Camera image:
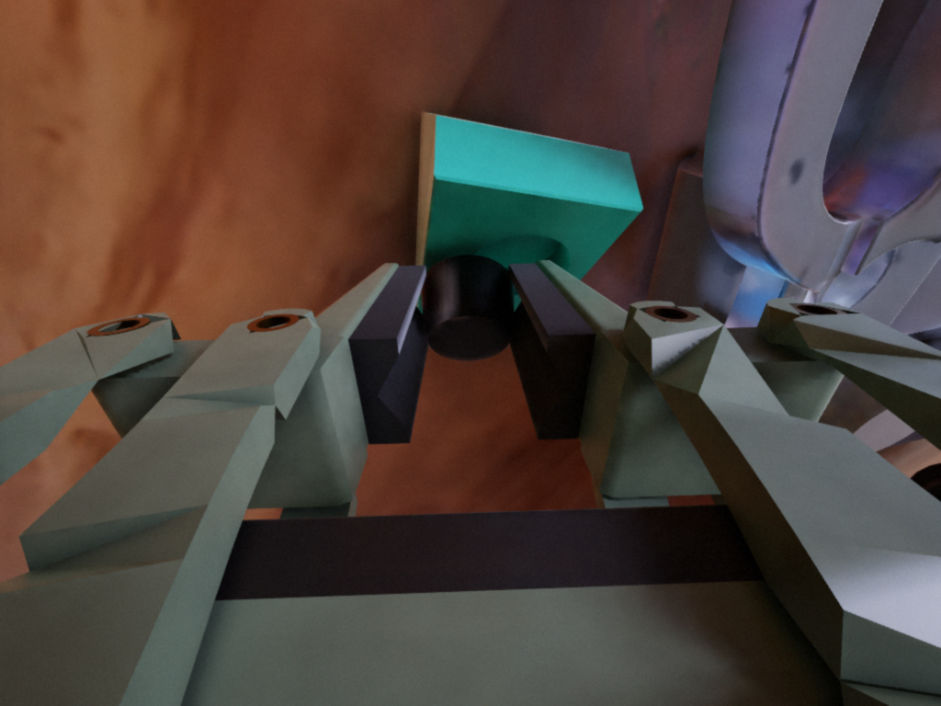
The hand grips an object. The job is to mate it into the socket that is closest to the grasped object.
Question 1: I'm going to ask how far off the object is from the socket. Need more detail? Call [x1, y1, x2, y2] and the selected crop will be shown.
[280, 160, 600, 480]
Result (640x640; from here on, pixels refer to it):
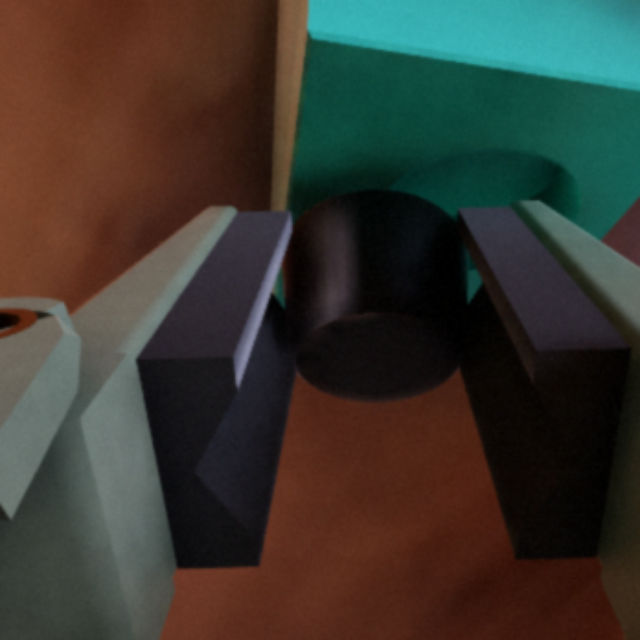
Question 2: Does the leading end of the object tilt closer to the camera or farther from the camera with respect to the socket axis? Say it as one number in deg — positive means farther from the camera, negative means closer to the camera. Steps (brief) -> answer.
If it were straight, the object would be seen about 58° from end-on
It's seen about 48° from end-on
Its back end leans 58 - 48 = 10° closer to the camera, so its leading end points farther from the camera
So: 10
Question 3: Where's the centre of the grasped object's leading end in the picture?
[374, 257]
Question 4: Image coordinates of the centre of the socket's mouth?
[477, 217]
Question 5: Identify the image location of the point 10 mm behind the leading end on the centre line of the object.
[376, 308]
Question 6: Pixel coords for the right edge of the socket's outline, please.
[579, 210]
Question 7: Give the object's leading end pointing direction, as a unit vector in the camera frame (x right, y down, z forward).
[-0.03, -0.85, 0.52]
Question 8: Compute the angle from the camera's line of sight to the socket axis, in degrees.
55
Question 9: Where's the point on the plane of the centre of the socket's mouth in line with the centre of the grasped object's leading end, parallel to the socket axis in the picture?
[374, 219]
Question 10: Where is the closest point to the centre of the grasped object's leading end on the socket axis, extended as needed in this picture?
[480, 255]
